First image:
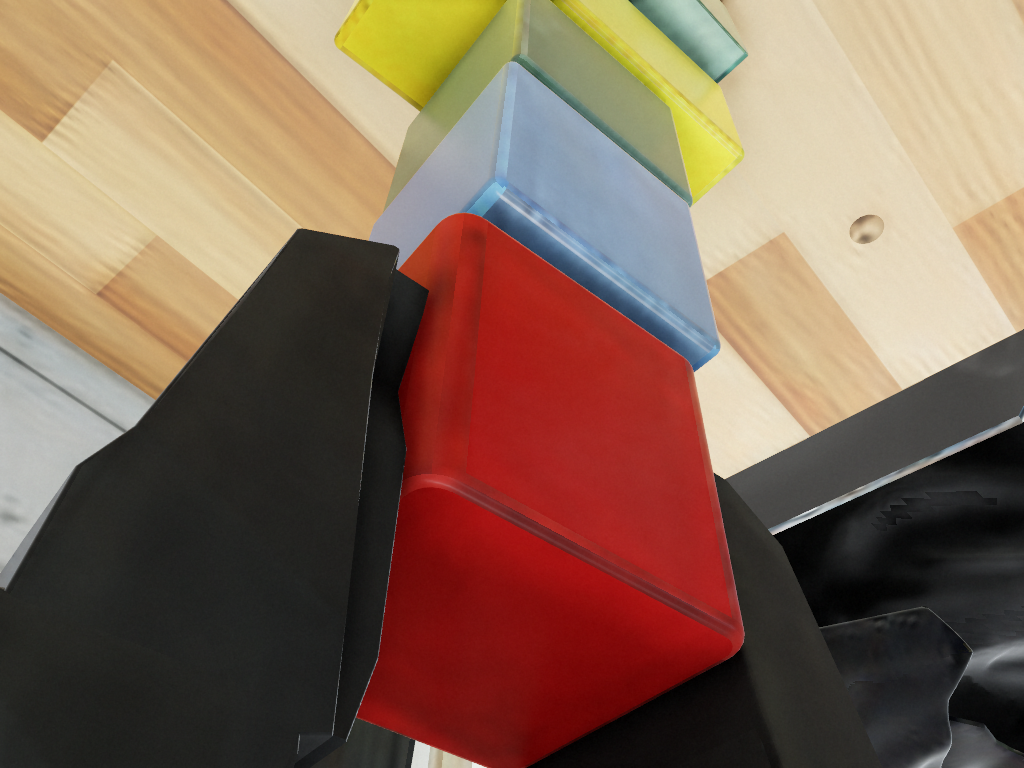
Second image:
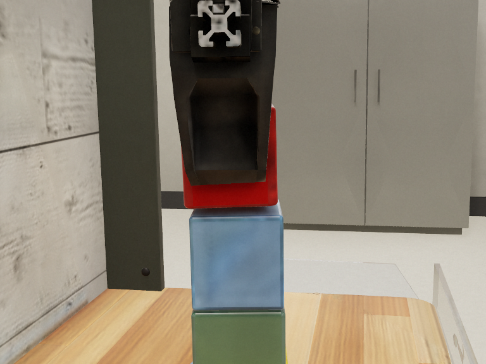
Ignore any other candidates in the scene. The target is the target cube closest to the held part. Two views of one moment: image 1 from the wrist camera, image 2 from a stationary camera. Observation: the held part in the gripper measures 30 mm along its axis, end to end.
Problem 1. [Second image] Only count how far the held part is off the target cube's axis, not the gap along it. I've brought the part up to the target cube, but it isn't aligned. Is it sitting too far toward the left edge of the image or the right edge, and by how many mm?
The left edge, 1.7 mm

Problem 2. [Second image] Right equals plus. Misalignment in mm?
-1.7 mm

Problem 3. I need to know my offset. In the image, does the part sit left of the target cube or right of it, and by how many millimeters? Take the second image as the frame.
Left of it, 1.7 mm

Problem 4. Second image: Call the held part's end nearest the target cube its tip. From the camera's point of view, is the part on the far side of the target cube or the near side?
The far side

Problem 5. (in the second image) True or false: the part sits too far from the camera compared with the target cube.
True

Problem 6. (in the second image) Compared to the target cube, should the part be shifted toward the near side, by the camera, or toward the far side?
Toward the near side, 1.9 mm.
